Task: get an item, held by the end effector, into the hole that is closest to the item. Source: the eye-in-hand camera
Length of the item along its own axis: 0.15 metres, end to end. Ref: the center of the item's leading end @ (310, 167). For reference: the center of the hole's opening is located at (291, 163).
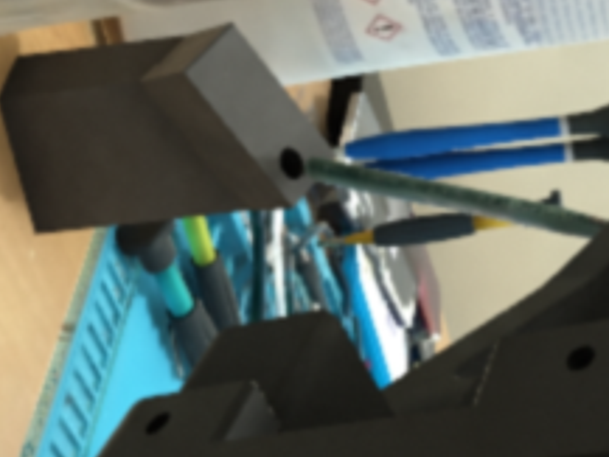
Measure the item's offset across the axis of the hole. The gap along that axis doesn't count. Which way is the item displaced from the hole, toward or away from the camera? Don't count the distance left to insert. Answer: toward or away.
away

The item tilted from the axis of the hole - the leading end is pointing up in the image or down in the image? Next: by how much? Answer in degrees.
9° up

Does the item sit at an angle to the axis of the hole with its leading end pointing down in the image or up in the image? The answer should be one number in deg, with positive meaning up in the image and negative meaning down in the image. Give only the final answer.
9

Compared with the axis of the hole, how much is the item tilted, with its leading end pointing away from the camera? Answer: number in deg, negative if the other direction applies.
3

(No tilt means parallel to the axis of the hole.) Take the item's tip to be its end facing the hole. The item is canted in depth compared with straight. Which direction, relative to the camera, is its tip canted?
Away from the camera

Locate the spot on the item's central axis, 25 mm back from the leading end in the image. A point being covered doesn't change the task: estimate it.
(365, 180)

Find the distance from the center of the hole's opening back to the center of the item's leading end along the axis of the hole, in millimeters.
2

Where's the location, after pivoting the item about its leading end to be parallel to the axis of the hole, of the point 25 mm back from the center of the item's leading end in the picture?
(369, 162)

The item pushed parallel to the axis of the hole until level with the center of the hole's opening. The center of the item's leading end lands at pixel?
(306, 168)

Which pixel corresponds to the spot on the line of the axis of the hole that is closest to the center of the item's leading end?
(295, 163)
